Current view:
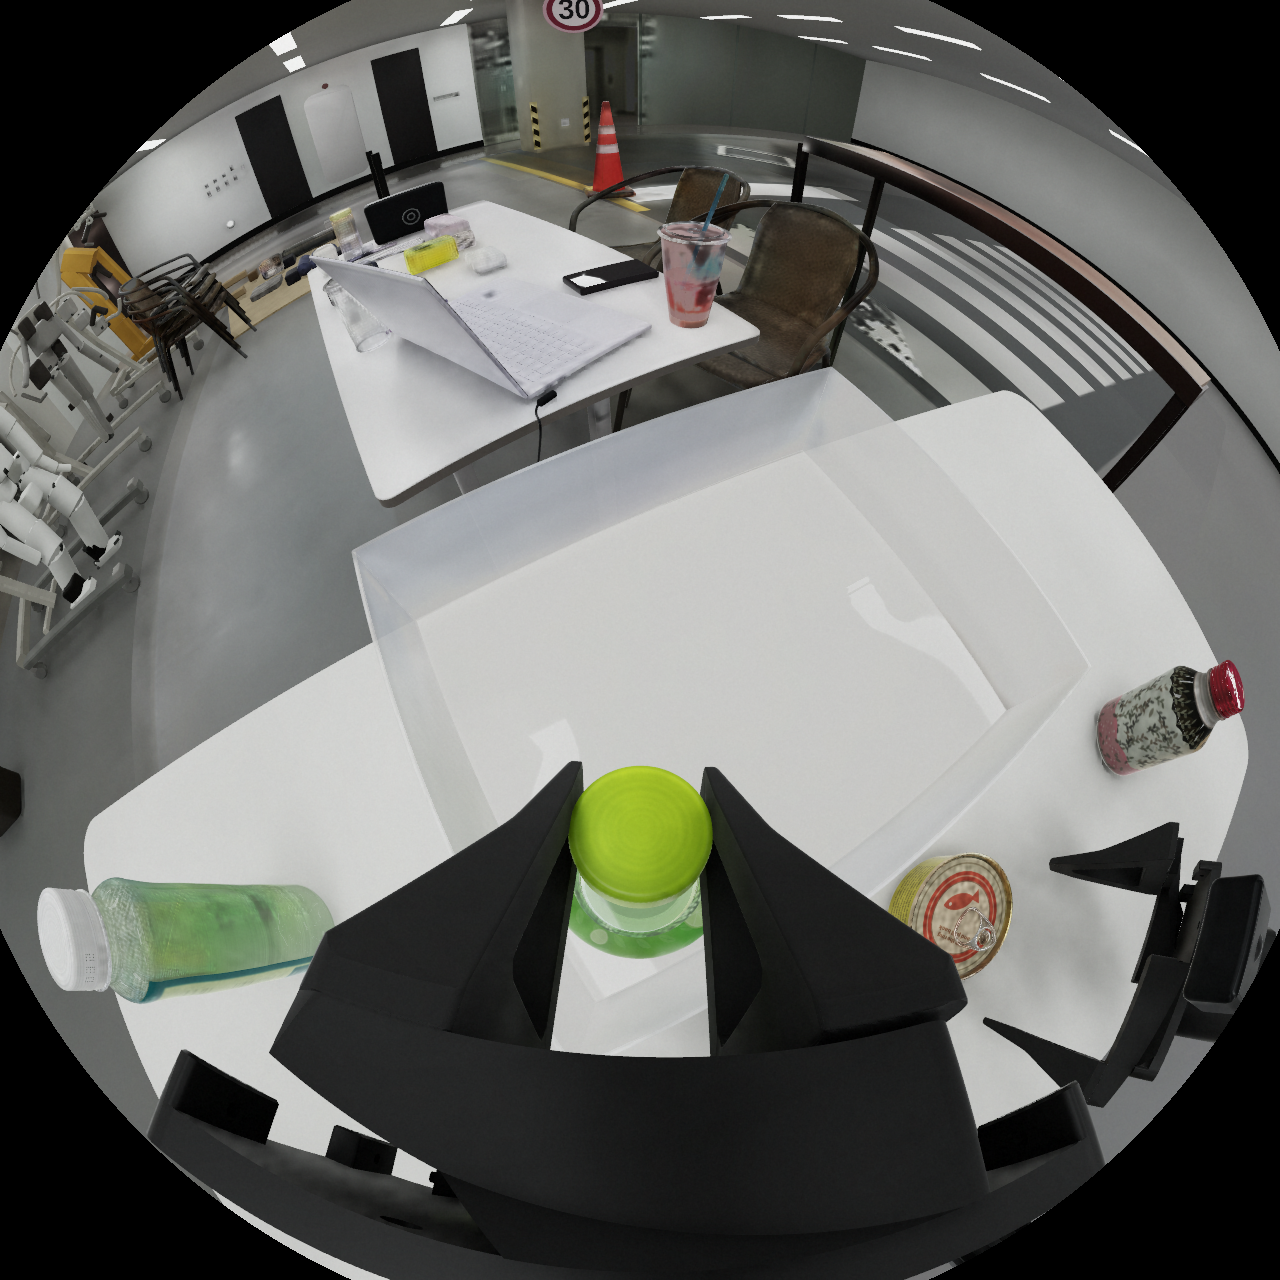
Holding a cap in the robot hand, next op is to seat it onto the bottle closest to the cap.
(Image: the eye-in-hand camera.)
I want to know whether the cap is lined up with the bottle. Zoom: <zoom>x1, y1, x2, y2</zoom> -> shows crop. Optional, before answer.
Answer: <zoom>470, 660, 740, 930</zoom>
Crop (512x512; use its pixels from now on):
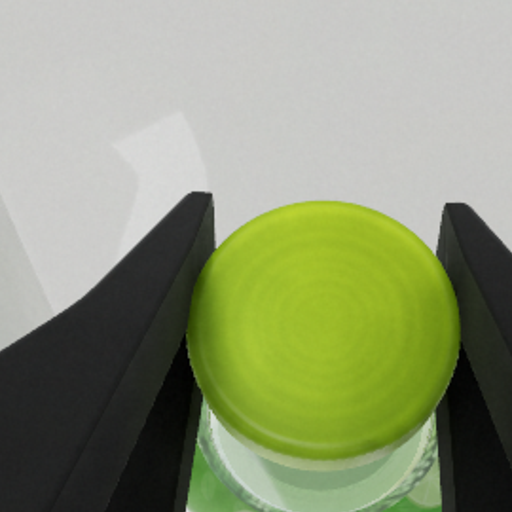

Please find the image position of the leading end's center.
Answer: (322,346)

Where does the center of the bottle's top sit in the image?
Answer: (320,417)

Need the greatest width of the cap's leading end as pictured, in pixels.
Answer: 257 px

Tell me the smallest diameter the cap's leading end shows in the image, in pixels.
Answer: 242 px

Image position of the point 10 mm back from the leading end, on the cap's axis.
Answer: (323,326)

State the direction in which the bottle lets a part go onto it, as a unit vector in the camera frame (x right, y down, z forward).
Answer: [0.00, 0.40, 0.91]

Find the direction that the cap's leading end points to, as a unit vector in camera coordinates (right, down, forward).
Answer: [-0.01, 0.59, 0.81]

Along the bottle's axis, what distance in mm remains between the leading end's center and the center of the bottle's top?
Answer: Unclear from nearly end-on: probably 0 to 11 mm. A side view would help.

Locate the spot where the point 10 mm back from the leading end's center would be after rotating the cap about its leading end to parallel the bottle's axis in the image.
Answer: (322,346)

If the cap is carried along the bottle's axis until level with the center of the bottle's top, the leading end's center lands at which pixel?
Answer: (322,345)

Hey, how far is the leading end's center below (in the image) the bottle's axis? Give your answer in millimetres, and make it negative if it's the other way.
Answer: -9.1

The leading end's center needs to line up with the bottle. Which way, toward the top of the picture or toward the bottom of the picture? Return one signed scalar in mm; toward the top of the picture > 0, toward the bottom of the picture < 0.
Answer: -9.1

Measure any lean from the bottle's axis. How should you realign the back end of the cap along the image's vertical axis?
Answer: Tilt it down
